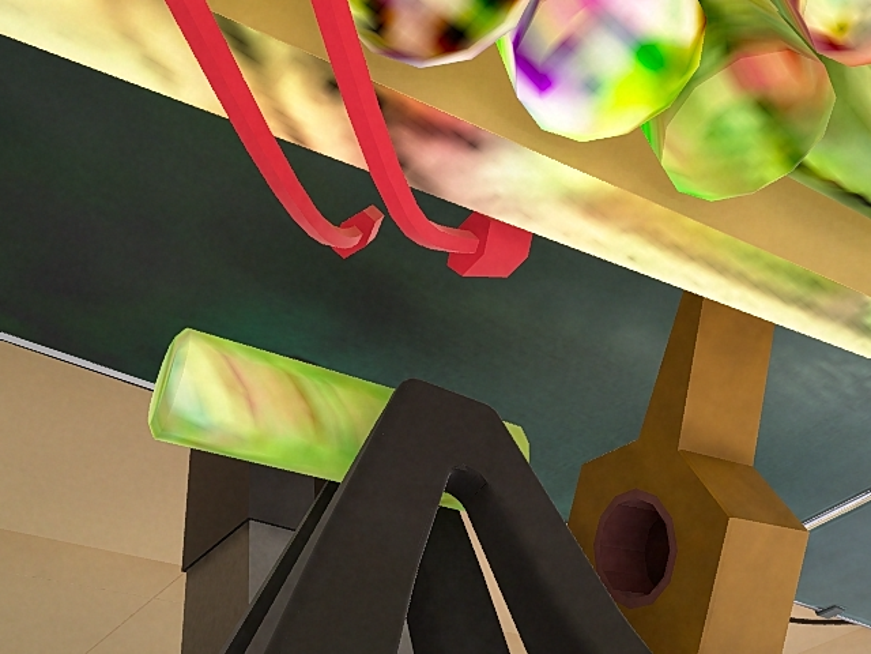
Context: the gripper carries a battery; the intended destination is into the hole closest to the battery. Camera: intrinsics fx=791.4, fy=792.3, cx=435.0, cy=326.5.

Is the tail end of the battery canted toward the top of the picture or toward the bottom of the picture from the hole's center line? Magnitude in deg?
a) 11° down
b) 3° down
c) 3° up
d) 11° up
c
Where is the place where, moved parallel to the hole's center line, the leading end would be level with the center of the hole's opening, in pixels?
[635, 496]
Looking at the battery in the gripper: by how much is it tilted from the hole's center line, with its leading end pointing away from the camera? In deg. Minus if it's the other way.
-2
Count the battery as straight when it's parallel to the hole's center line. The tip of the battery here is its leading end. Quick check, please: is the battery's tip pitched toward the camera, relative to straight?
Yes
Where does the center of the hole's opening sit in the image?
[632, 547]
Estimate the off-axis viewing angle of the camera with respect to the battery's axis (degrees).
58
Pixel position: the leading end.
[507, 471]
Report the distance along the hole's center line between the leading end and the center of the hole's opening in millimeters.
25.4 mm
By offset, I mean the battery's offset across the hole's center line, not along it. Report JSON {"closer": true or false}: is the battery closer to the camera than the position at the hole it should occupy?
{"closer": false}
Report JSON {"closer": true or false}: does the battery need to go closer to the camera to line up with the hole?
{"closer": true}
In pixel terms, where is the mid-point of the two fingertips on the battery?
[421, 425]
